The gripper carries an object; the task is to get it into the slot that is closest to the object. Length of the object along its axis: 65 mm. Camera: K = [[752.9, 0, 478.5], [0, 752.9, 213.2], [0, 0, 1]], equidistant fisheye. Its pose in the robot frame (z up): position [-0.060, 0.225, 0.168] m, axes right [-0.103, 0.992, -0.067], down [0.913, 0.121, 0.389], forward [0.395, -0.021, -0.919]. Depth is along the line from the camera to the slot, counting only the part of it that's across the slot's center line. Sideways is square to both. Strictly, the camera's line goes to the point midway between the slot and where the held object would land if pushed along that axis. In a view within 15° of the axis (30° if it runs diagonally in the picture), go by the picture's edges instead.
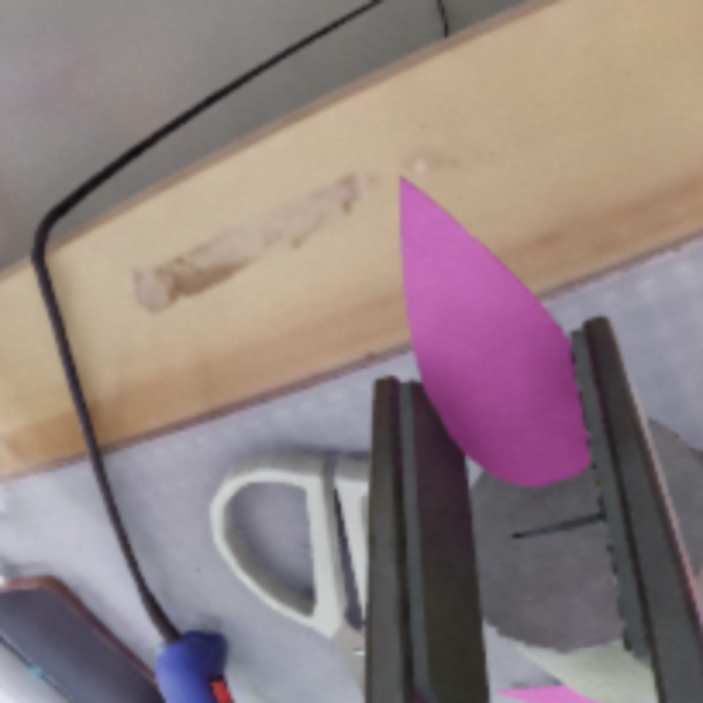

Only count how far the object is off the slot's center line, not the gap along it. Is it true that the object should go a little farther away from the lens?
No
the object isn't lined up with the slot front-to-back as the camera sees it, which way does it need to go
forward, toward the camera
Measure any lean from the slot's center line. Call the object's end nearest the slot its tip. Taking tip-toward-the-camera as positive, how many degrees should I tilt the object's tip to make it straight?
-11 degrees
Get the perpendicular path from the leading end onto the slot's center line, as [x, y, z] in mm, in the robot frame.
[0.6, 0.4, 2.5]
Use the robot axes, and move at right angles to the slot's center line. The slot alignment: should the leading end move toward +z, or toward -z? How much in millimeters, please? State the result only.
+z, 2.5 mm
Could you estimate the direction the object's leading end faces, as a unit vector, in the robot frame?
[0.88, 0.47, -0.07]
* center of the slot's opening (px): (577, 522)
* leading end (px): (554, 480)
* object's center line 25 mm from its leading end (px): (505, 383)
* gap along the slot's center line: 13.7 mm
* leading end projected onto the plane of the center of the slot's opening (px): (576, 511)
